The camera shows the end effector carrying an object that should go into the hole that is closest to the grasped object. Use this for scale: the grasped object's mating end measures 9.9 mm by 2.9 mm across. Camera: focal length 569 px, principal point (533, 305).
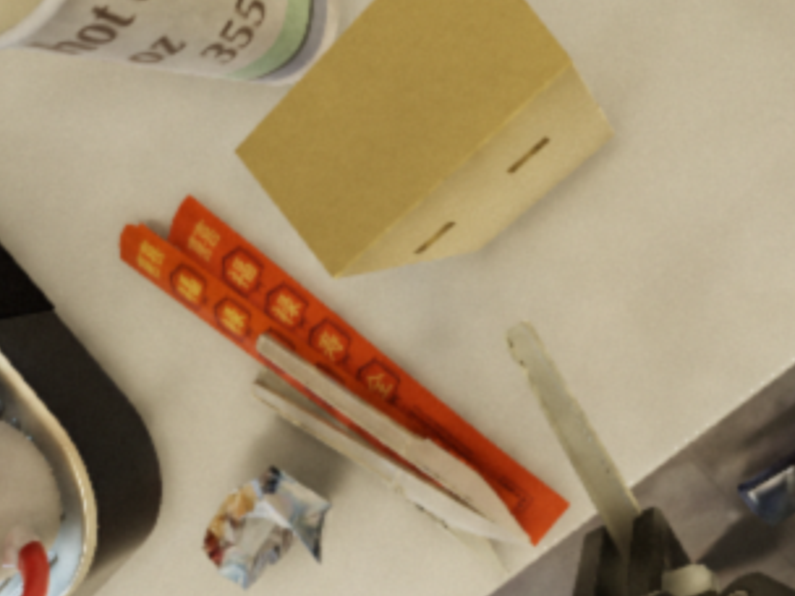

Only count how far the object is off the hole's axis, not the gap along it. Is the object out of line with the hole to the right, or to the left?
right
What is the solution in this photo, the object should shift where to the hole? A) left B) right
A
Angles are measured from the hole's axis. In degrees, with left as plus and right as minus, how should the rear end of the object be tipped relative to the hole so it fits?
-8°
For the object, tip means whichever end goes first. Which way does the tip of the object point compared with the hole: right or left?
Right
